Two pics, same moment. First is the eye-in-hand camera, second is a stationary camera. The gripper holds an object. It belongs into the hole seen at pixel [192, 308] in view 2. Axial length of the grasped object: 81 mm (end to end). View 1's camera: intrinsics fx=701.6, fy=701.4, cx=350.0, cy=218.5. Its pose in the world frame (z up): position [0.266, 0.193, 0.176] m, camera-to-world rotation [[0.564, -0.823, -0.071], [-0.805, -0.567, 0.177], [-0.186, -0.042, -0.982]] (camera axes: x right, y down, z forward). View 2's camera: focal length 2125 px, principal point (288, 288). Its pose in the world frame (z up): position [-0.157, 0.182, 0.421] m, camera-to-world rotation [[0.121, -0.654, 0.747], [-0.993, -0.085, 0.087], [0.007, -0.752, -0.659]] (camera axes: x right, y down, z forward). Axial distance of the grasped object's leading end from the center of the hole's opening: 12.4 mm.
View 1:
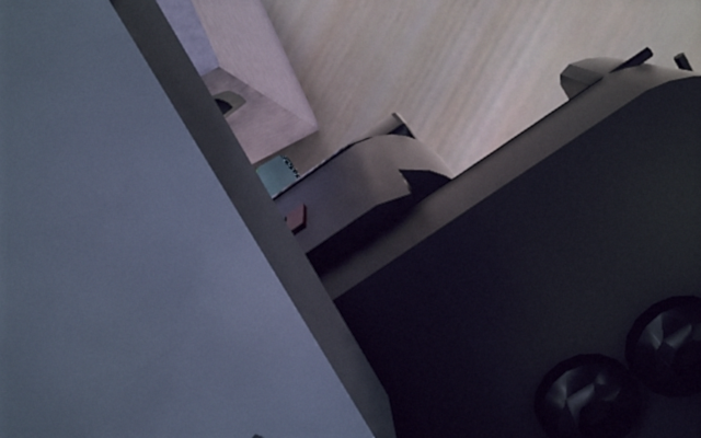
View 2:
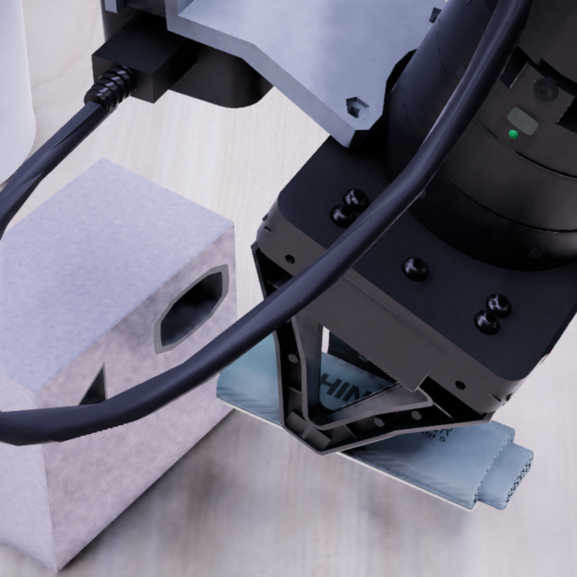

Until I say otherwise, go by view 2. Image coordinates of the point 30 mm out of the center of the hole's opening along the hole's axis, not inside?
(283, 356)

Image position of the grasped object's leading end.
(239, 363)

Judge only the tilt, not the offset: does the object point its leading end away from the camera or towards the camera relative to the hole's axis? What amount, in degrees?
7.3 degrees towards

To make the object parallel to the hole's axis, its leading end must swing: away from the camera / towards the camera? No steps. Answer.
Away

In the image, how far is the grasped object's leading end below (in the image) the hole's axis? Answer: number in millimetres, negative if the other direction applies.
+7.0

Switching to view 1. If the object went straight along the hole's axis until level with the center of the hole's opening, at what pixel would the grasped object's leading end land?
(216, 136)

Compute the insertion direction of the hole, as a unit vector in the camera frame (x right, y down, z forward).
[-0.42, -0.90, 0.12]

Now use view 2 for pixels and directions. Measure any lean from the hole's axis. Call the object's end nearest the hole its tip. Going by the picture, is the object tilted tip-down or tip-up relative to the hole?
tip-down

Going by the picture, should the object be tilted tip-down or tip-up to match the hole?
tip-up

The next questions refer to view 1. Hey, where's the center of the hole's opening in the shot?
(169, 132)

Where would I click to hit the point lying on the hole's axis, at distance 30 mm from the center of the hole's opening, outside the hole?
(231, 274)

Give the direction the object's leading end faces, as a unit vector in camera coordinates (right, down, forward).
[-0.55, -0.83, 0.09]

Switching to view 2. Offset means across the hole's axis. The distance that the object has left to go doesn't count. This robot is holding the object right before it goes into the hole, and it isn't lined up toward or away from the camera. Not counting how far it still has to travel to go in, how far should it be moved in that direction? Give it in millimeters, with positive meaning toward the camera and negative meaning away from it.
+14.3 mm

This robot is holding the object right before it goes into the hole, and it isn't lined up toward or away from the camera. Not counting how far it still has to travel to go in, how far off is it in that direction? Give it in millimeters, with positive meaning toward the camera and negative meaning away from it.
-14.3 mm

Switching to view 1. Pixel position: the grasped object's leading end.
(239, 188)

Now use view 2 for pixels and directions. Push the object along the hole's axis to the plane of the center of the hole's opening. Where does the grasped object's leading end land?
(202, 344)
